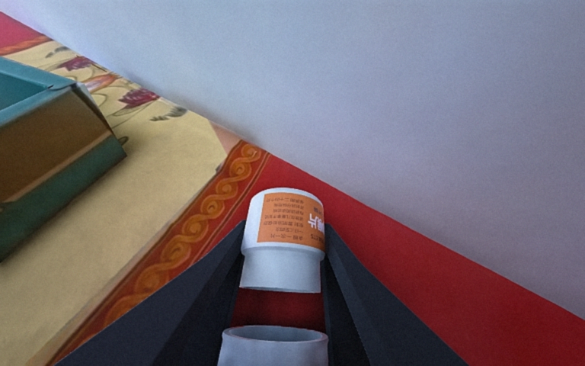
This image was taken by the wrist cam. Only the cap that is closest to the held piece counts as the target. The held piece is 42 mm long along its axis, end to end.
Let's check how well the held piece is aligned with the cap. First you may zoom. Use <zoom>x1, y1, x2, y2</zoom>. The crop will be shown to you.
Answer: <zoom>140, 146, 360, 366</zoom>
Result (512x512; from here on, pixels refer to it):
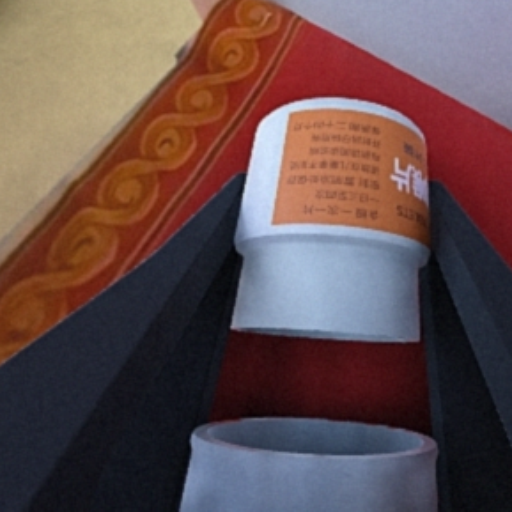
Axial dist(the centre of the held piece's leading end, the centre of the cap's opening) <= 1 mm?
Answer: No
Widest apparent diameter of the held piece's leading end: 189 px
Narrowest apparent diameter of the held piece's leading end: 8 px
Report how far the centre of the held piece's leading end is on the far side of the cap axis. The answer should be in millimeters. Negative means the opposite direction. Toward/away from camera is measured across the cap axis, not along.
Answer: -2
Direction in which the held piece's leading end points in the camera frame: [-0.05, 0.84, -0.55]
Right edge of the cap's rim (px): (422, 439)
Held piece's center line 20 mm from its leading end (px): (334, 228)
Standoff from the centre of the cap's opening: 15 mm
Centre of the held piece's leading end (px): (325, 335)
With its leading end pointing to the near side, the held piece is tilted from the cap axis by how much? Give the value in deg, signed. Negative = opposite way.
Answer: -0.1
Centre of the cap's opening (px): (316, 433)
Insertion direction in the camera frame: [-0.05, 0.84, -0.55]
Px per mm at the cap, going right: 5.7
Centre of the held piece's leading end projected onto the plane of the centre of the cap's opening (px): (318, 435)
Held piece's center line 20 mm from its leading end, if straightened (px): (333, 228)
